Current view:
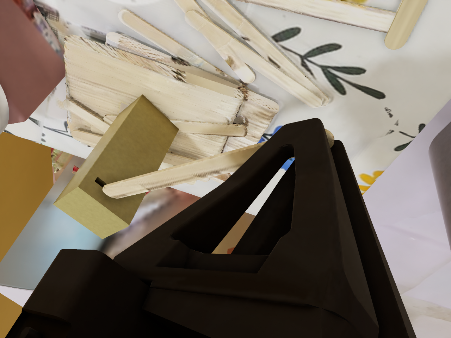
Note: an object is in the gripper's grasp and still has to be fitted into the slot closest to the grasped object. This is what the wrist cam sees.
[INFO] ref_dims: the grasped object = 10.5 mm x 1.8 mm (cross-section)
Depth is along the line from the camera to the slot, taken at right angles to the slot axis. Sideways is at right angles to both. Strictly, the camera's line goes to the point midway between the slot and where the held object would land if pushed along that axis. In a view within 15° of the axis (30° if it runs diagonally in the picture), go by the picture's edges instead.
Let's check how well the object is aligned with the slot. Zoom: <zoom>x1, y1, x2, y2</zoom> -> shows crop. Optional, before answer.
<zoom>60, 140, 170, 250</zoom>
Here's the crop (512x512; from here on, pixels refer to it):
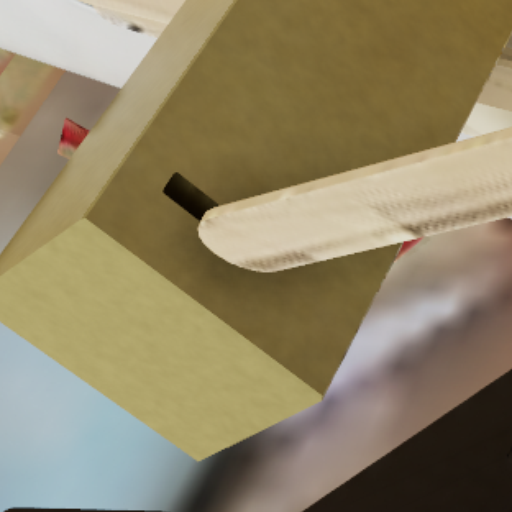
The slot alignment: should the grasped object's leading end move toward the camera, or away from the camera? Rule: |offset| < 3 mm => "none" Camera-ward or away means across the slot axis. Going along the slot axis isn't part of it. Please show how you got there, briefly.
Leading end at (216, 247), slot at (209, 212)
Gap along the axis ≈ 11.5 mm
Pushed straight in, it lands at (164, 279)
Its miss has a component of 74.9 px toward the camera
Scale that way ≈ 7.23 px/mm
Offset = 74.9 / 7.23 = 10.4 mm
Answer: away
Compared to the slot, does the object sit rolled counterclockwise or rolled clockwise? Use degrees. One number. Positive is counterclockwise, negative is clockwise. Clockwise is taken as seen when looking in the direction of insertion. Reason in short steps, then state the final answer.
Across its leading end, its midline runs from (192, 228) to (240, 265)
Matched to the slot, that would run from (194, 225) to (239, 268)
So it's rolled about 8° counterclockwise
Answer: 8
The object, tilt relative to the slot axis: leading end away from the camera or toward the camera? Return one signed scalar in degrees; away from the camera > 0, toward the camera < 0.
-1
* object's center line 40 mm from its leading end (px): (473, 182)
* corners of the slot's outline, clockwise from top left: (175, 170), (255, 233), (242, 254), (161, 191)
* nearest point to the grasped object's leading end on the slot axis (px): (261, 179)
